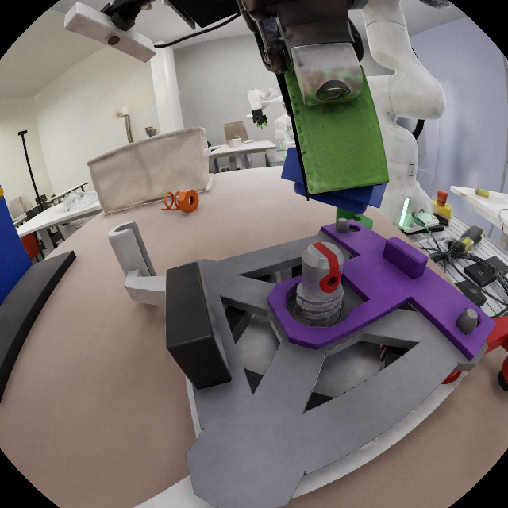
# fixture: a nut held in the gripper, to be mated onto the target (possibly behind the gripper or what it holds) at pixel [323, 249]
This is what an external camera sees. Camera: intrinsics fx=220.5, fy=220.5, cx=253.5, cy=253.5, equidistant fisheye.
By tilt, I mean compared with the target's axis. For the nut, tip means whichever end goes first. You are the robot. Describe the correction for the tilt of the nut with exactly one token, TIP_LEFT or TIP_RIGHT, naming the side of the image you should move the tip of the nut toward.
TIP_RIGHT
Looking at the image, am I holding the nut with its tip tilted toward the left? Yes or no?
Yes
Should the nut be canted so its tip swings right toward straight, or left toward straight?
Right
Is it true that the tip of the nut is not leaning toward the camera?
No
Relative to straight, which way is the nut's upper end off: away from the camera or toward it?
Its upper end is off away from the camera.
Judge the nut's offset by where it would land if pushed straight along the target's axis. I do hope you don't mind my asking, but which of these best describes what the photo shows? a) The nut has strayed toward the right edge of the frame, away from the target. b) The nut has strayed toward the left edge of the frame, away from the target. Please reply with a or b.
a
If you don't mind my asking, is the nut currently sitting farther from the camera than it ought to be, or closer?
farther
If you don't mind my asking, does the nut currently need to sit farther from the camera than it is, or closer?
closer
